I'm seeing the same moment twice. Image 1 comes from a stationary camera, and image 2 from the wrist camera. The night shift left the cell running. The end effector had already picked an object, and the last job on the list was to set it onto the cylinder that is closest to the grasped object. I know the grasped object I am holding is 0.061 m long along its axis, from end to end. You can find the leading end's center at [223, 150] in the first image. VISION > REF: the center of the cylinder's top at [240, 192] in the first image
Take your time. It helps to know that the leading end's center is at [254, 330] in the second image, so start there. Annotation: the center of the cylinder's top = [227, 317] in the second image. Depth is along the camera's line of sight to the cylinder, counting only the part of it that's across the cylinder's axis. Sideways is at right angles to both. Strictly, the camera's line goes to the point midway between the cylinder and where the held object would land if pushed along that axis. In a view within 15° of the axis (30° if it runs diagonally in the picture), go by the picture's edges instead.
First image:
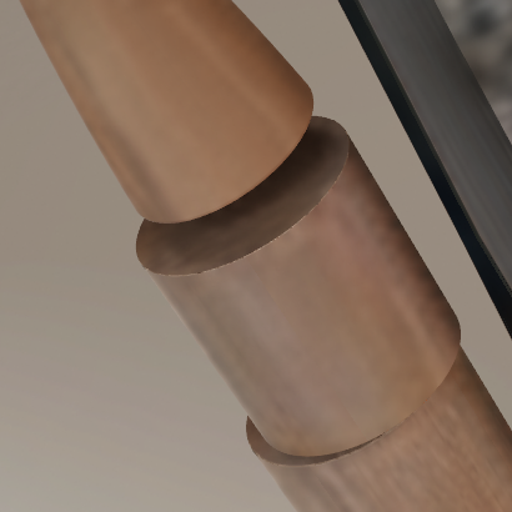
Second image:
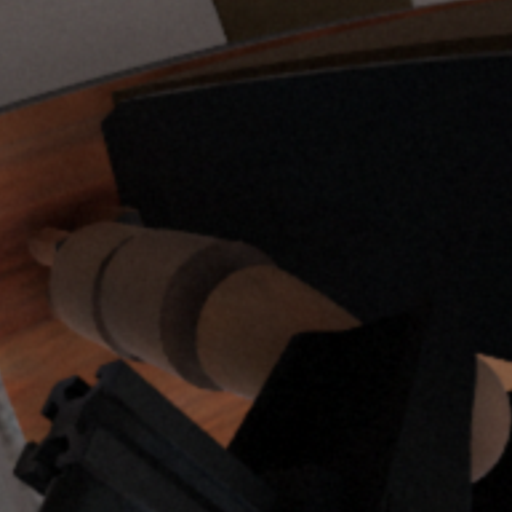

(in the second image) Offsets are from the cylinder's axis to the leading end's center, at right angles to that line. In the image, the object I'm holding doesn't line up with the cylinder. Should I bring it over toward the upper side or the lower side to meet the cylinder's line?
upper

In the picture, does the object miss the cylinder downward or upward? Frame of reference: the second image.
It misses downward in the picture.

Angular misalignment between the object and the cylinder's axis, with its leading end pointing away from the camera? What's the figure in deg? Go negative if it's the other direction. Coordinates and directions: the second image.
1

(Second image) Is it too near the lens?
No

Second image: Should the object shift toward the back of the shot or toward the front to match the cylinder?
Toward the front

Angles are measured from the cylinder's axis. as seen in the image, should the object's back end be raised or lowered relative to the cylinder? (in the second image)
it should be raised.

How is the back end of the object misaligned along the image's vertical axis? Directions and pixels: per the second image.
Tilted down
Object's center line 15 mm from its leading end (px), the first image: [150, 50]
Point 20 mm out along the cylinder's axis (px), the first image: [152, 56]
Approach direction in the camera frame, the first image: [0.44, 0.70, 0.56]
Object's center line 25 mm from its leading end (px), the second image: [331, 367]
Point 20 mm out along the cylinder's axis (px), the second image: [285, 337]
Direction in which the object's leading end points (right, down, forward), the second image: [-0.53, -0.25, 0.81]
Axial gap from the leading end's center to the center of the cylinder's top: 6.8 mm
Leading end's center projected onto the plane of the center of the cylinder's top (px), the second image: [236, 324]
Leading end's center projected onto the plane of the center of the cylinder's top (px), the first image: [253, 195]

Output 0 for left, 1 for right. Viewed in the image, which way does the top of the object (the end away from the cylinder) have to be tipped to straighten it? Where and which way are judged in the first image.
1

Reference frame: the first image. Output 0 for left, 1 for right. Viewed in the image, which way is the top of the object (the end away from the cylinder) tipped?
0
